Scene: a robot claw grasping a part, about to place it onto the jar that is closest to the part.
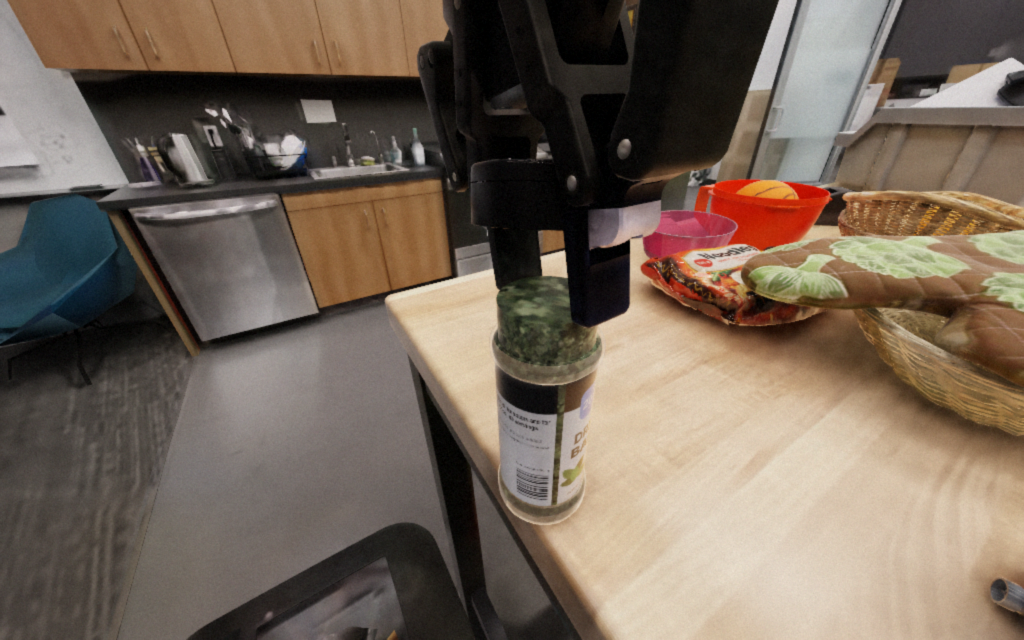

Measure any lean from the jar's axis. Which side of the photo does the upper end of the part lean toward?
The right.
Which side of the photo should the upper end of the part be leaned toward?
The left.
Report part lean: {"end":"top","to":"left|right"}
{"end":"top","to":"right"}
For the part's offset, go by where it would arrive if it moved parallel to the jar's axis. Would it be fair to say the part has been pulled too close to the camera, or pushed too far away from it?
pushed
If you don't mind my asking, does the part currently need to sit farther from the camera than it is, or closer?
closer
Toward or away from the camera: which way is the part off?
Away from the camera
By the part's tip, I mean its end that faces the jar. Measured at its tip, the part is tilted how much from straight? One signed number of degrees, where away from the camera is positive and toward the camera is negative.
-13°
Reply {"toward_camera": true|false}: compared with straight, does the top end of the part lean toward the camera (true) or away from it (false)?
{"toward_camera": false}
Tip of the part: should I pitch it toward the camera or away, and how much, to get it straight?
Away, 13°
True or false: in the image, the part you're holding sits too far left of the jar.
True
